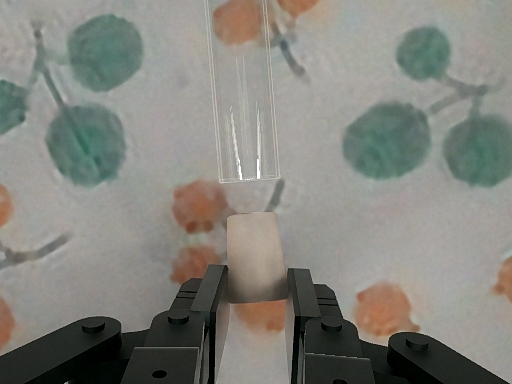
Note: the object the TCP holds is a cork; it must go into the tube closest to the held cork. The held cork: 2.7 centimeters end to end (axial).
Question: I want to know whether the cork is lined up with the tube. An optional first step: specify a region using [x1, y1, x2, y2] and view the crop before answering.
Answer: [160, 110, 370, 320]
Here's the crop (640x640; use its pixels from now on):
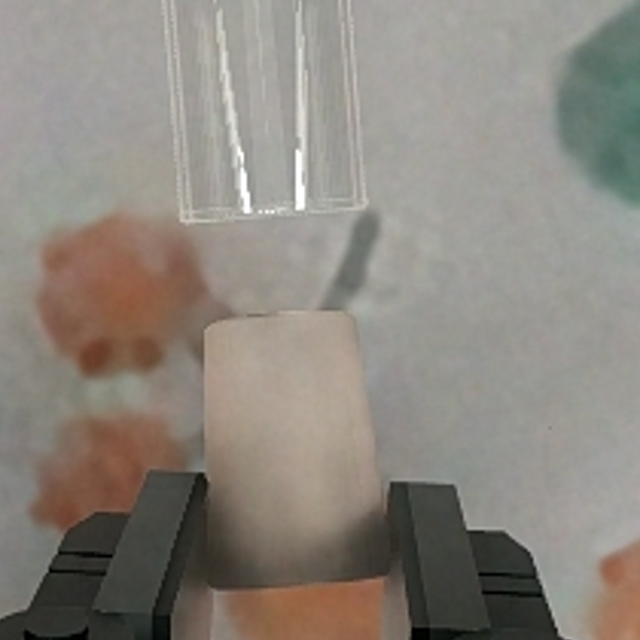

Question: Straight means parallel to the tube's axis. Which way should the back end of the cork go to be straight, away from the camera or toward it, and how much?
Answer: Away from the camera, 11 degrees.

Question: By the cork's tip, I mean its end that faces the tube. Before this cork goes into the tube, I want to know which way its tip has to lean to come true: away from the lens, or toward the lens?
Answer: Toward the lens

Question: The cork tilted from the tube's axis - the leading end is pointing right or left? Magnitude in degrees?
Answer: 0 degrees

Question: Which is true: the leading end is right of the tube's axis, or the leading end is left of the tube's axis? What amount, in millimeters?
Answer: Left, 0.2 mm

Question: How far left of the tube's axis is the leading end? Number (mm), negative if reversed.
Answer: 0.2
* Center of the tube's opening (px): (273,215)
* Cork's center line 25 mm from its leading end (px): (299,562)
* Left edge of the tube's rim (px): (190,222)
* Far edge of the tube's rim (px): (273,215)
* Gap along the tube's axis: 11.1 mm
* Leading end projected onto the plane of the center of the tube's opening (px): (271,216)
